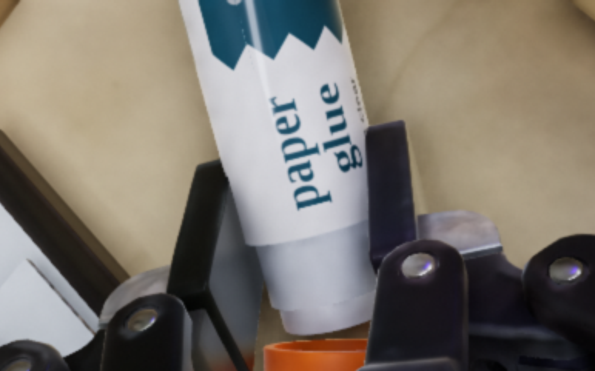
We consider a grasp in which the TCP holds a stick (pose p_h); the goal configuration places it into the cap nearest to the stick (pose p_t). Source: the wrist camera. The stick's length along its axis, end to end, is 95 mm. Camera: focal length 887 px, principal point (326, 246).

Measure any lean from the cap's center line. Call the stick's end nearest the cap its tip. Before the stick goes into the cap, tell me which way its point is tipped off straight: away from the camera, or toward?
Away
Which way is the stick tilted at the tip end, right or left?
Right
